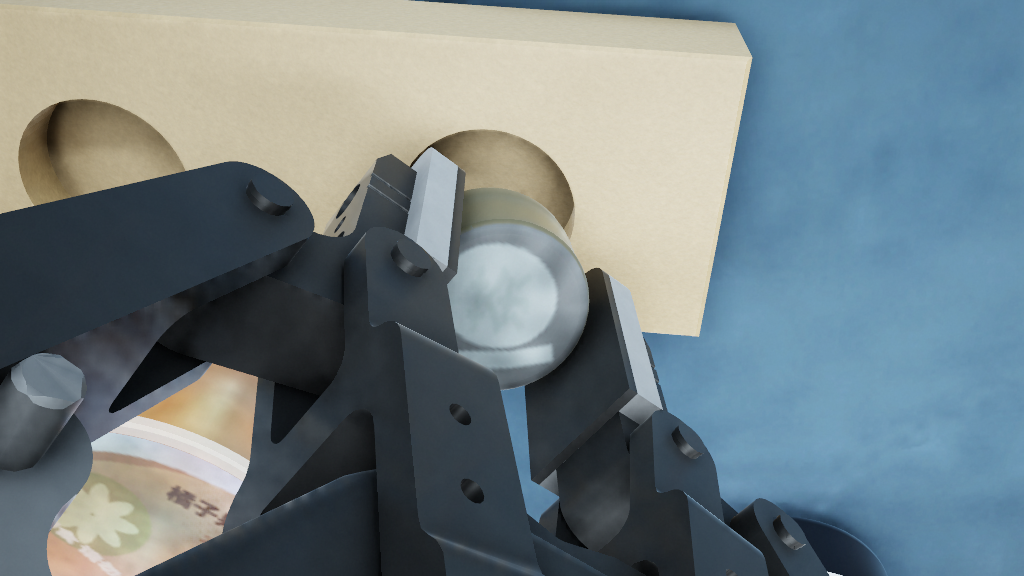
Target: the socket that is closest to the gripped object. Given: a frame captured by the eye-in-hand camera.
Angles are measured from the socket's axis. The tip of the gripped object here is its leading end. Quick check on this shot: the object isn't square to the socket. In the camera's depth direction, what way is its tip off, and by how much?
Away from the camera, 13°
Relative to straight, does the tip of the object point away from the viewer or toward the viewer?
away
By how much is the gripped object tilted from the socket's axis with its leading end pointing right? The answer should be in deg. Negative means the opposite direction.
-11
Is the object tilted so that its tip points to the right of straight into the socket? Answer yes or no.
no
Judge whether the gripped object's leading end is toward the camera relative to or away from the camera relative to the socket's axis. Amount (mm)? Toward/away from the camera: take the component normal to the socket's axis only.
0.1 mm away
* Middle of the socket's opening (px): [485, 213]
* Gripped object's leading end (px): [486, 272]
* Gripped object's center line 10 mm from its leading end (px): [494, 292]
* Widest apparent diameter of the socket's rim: 178 px
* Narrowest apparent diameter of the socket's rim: 158 px
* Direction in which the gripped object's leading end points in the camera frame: [-0.16, -0.36, 0.92]
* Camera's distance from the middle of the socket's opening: 17.6 cm
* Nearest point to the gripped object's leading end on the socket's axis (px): [473, 268]
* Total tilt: 17°
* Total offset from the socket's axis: 2.4 mm
